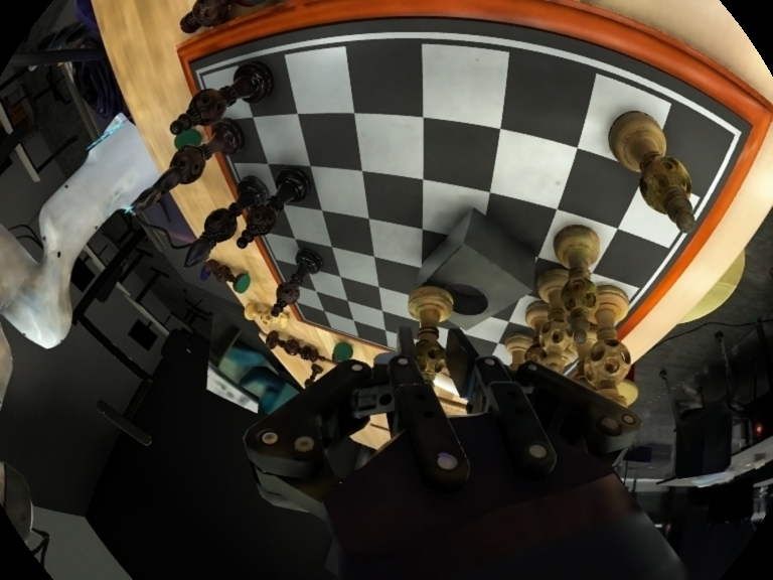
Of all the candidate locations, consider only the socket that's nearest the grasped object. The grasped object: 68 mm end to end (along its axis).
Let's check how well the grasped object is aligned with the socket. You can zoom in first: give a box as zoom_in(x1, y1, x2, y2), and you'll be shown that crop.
zoom_in(370, 210, 560, 400)
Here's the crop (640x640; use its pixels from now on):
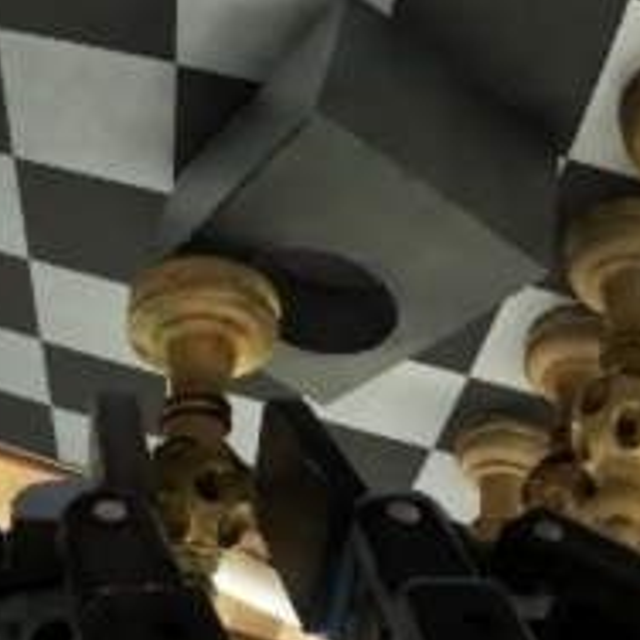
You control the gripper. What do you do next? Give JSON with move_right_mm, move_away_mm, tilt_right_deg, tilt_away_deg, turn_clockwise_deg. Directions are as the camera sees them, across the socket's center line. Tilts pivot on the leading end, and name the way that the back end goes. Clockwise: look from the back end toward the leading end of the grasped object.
{"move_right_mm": 20.0, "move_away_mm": -1.3, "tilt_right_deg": -13, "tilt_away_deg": 4, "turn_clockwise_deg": 0}
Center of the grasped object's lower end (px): (205, 301)
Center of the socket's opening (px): (315, 304)
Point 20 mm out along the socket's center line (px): (290, 392)
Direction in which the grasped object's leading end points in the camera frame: [0.14, -0.77, 0.63]
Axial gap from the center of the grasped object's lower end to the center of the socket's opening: 6.3 mm
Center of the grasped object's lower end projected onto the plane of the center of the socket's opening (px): (214, 276)
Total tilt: 14 deg
